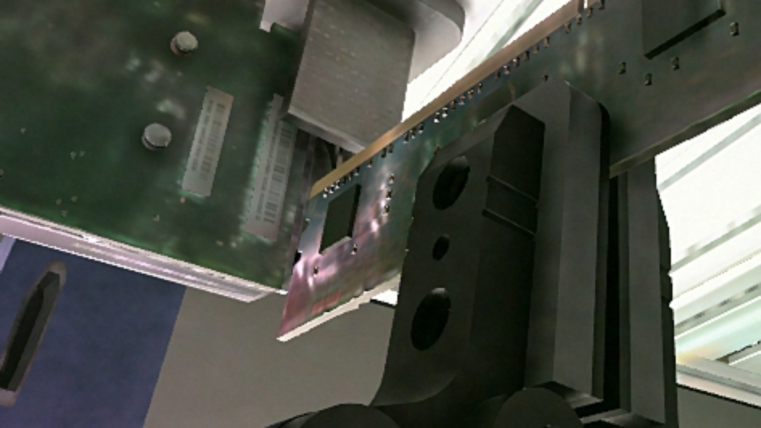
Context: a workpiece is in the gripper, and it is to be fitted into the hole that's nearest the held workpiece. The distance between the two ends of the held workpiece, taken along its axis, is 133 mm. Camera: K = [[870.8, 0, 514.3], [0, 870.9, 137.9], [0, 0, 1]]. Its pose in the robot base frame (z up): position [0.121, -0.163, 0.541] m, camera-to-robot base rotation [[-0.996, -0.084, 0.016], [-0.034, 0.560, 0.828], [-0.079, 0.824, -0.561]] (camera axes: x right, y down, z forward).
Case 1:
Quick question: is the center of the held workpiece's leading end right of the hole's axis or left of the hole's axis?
right

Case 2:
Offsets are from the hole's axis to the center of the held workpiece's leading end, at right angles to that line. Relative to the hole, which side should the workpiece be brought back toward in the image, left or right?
Left

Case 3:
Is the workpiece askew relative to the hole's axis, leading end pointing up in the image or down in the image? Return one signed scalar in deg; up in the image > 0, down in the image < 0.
-1

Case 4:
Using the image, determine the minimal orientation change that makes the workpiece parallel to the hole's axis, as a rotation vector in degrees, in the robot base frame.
[-1, 1, 1]

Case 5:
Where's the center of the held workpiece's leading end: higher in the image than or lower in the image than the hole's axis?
lower

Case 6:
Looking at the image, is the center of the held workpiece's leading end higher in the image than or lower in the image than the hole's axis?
lower

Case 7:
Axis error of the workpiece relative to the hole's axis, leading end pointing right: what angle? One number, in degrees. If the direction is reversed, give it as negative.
-1

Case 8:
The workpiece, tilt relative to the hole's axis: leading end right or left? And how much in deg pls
left, 1°

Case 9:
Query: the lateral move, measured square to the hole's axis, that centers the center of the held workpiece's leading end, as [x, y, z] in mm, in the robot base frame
[12.2, -9.8, -16.8]
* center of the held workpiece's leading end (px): (298, 259)
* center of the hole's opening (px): (29, 328)
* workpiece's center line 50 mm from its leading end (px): (473, 151)
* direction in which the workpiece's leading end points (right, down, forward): [-0.66, 0.40, 0.64]
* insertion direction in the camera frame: [-0.65, 0.38, 0.66]
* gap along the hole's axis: 137.1 mm
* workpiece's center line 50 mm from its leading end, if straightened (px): (470, 155)
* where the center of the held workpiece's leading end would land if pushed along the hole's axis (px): (63, 401)
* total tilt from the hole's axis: 1°
